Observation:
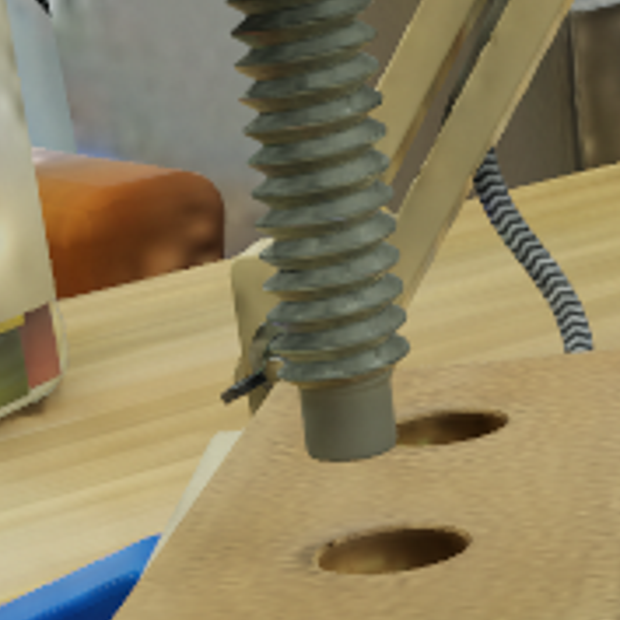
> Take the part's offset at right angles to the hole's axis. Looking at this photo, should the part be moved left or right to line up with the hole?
It should be moved right.

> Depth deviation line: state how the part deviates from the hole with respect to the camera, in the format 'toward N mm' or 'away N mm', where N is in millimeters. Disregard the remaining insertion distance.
away 2.2 mm

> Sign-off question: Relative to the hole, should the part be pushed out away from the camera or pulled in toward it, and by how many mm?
In toward the camera, 2.2 mm
